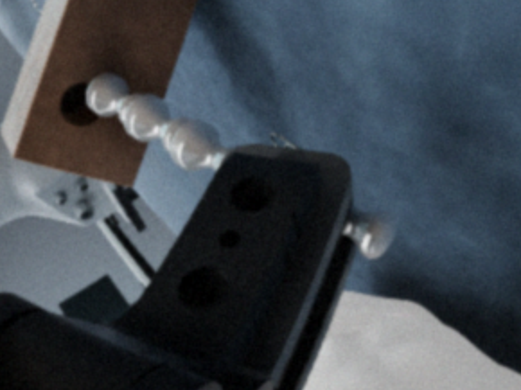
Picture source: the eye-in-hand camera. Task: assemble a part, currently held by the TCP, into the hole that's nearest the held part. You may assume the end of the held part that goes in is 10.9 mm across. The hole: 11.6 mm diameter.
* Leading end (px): (102, 92)
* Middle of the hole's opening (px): (82, 104)
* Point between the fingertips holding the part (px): (286, 224)
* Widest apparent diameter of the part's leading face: 43 px
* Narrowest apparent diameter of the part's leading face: 33 px
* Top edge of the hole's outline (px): (81, 82)
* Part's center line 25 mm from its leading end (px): (167, 128)
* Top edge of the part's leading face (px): (104, 71)
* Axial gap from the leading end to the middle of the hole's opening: 2.3 mm
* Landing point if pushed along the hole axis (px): (100, 90)
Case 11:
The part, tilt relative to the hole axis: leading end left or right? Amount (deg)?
17° left
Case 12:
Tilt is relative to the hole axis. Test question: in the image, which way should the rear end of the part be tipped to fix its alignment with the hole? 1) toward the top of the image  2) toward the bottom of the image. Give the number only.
1
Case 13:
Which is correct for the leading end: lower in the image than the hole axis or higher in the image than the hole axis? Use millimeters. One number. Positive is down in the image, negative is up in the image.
-3.5
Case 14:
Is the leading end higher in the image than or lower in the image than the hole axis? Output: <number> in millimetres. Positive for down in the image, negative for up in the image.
-3.5
